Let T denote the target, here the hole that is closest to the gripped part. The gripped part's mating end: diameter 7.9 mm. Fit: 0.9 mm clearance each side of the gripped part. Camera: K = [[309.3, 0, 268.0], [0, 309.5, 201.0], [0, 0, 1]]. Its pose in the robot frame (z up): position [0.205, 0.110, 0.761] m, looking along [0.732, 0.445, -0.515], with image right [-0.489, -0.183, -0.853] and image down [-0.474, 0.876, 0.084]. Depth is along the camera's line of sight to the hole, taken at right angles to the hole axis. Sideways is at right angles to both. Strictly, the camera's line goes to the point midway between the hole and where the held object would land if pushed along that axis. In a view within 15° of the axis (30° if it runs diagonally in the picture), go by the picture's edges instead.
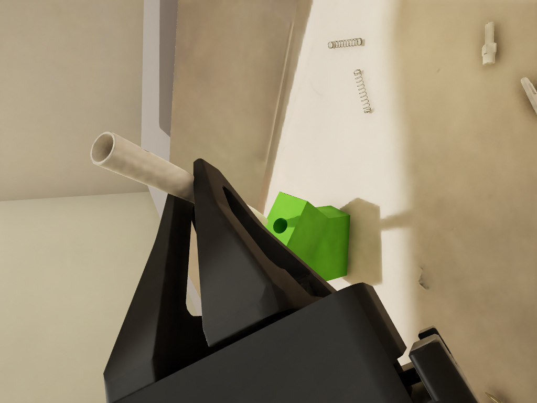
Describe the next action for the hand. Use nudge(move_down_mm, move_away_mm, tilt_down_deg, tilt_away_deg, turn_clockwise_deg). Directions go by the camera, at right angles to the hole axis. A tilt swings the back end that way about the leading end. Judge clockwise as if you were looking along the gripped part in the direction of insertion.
nudge(-2.5, -3.9, -2, 8, 0)

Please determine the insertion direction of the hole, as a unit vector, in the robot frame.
[0.17, 0.55, -0.82]

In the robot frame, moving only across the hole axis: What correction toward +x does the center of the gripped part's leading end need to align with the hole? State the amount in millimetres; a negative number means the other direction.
-3.2

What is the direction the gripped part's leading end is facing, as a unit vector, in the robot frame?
[0.31, 0.53, -0.79]

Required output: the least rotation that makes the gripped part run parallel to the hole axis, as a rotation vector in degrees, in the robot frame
[0, 7, 5]
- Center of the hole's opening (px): x=280, y=225
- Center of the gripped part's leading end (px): x=264, y=222
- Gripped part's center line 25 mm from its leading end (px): x=243, y=212
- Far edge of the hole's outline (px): x=274, y=222
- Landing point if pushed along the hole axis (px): x=273, y=226
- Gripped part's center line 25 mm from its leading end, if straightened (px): x=239, y=208
